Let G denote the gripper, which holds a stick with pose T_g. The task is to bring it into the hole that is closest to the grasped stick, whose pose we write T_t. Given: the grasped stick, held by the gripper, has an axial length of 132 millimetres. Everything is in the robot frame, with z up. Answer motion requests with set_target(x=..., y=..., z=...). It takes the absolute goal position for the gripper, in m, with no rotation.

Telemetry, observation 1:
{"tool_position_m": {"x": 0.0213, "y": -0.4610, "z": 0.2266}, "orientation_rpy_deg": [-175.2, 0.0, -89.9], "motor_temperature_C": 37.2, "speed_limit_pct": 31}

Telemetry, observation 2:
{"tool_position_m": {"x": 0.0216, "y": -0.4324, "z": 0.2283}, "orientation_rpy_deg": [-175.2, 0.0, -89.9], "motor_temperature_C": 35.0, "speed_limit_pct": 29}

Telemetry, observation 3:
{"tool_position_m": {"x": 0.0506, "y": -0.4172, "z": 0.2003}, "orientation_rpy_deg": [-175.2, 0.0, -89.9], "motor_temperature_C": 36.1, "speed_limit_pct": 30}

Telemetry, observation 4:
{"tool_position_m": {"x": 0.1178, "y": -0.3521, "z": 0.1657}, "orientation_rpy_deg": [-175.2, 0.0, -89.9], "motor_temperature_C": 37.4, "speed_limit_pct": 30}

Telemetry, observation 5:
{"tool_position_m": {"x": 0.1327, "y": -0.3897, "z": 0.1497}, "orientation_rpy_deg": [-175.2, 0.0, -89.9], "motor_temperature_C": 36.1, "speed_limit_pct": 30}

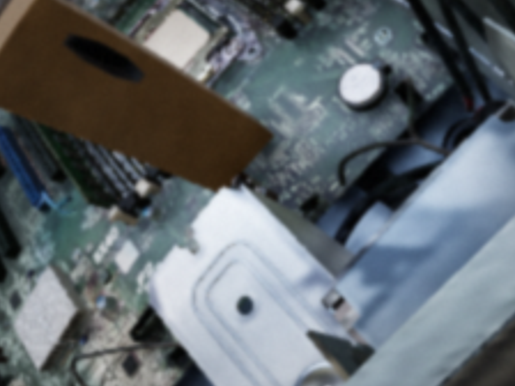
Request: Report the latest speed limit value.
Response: 30%
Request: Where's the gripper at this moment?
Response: {"x": 0.1327, "y": -0.3897, "z": 0.1497}
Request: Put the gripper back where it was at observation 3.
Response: set_target(x=0.0506, y=-0.4172, z=0.2003)
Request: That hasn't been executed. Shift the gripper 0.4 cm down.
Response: set_target(x=0.1327, y=-0.3897, z=0.1457)
